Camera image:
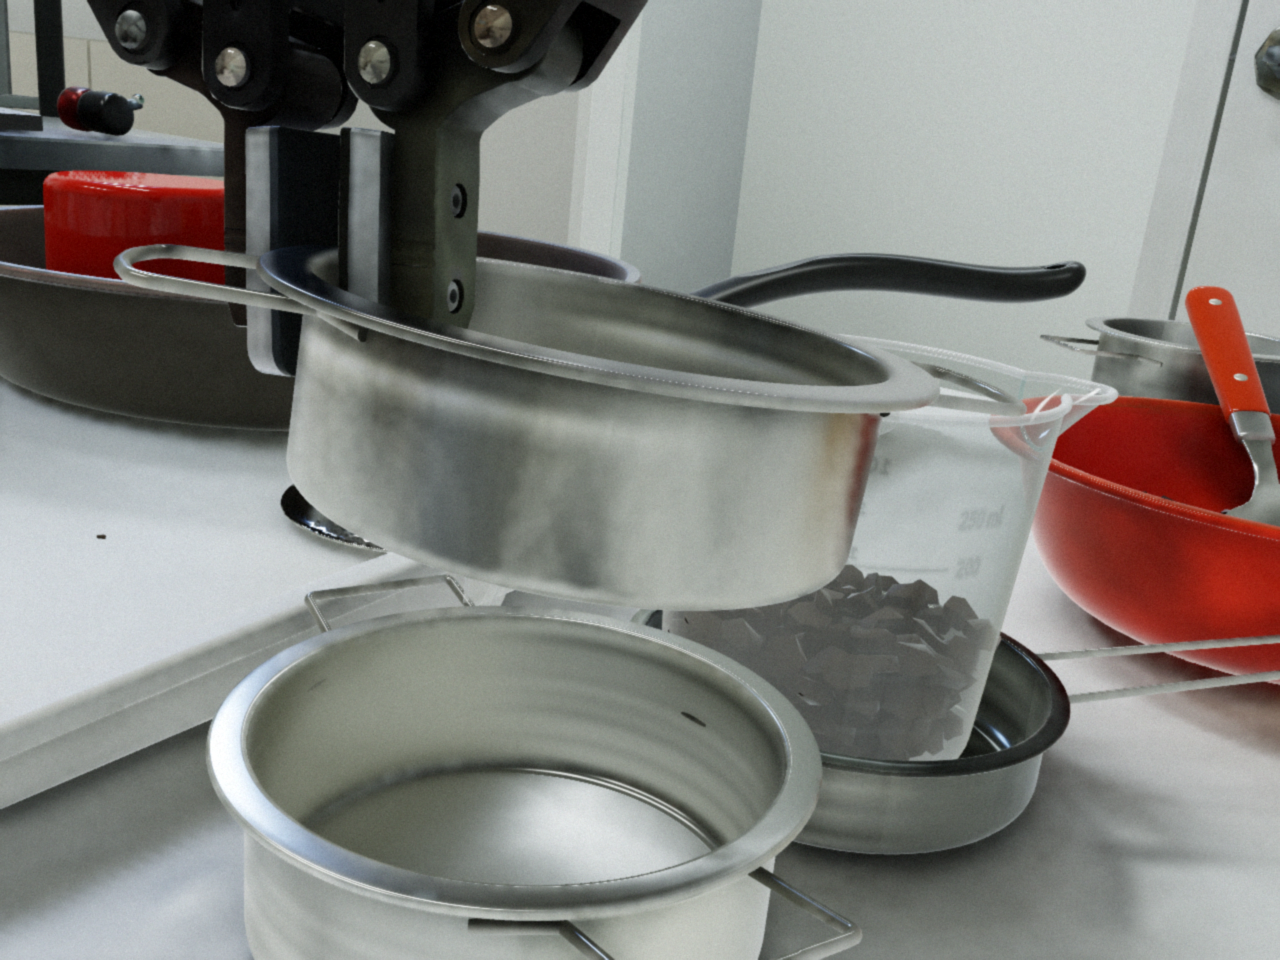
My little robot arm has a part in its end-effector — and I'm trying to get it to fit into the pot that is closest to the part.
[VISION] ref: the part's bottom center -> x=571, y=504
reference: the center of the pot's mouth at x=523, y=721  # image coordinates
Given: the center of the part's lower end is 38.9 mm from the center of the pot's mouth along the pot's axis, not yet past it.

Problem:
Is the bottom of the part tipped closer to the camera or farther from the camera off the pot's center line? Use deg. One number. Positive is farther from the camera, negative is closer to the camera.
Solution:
-1

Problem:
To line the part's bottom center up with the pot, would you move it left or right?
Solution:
left

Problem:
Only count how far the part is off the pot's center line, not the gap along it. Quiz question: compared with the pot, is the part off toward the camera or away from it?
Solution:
Toward it

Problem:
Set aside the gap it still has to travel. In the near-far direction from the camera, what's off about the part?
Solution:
It's too near the camera.

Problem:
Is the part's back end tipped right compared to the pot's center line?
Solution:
yes

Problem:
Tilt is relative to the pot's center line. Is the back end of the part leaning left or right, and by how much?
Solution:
Right, 5°
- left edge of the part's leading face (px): x=294, y=458
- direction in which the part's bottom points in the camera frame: [-0.19, 0.95, 0.26]
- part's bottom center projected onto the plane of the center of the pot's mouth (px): x=552, y=731
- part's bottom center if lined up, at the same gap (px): x=540, y=496
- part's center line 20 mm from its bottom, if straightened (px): x=581, y=377
